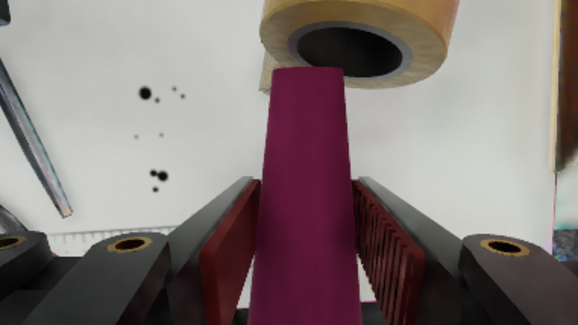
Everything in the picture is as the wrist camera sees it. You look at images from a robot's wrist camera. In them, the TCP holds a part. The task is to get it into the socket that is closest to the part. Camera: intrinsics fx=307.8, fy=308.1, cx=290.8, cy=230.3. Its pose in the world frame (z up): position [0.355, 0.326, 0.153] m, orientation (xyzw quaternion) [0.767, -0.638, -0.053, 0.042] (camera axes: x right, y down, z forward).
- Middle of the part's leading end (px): (307, 69)
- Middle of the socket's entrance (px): (348, 56)
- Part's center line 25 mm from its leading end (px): (307, 153)
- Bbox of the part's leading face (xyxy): [271, 66, 343, 72]
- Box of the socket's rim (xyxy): [297, 27, 402, 77]
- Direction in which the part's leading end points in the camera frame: [-0.01, -0.92, -0.39]
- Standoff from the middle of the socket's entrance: 4.3 mm
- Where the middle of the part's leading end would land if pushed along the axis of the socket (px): (310, 55)
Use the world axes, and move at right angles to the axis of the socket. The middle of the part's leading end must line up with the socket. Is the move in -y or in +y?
-y
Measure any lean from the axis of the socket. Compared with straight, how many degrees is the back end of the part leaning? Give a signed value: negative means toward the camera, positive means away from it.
+16°
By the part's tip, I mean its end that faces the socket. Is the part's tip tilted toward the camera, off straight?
Yes.
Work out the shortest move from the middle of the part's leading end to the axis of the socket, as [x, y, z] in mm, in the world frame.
[0.0, -11.1, 3.8]
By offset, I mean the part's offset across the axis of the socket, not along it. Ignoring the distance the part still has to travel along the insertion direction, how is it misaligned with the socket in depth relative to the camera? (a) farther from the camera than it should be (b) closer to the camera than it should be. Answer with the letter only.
a
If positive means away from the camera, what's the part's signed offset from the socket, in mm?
+3.7 mm
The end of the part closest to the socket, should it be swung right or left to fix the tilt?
It should be swung right.
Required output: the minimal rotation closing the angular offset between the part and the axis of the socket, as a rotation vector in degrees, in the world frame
[0, 16, -11]
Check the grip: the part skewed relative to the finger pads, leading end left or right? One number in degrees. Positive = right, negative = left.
0
